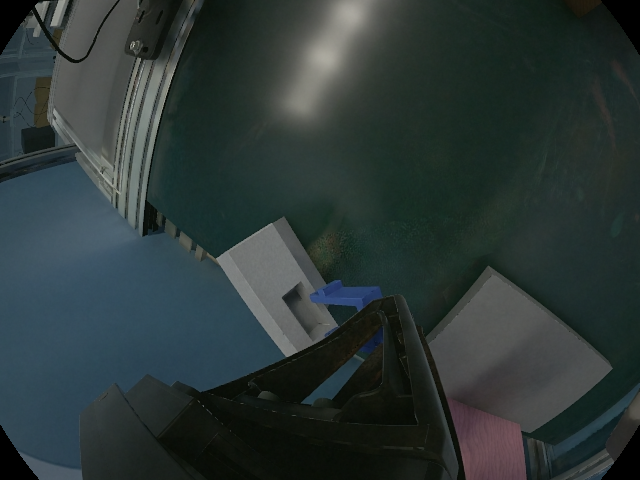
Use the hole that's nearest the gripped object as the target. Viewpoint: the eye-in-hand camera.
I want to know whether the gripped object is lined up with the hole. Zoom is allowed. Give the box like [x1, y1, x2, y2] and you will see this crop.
[250, 260, 380, 390]
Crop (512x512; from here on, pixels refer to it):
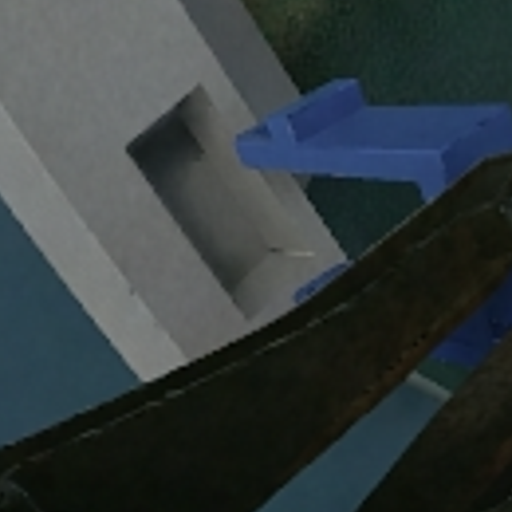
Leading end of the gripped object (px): (291, 214)
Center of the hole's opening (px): (224, 205)
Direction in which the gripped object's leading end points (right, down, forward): [-0.57, 0.15, 0.81]
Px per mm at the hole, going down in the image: 6.9
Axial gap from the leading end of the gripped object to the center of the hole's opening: 1.5 mm
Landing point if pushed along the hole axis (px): (285, 214)
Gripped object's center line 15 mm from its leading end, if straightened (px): (356, 215)

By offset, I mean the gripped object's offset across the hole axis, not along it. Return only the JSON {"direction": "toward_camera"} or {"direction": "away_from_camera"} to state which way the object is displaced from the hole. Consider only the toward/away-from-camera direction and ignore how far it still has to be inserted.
{"direction": "away_from_camera"}

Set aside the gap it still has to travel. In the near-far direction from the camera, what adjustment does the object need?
Move it nearer the camera.

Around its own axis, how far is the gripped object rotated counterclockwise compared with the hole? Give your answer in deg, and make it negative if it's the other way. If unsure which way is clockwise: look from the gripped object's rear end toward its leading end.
-13

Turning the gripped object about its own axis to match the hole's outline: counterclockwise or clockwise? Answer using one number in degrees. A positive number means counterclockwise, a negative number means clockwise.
13
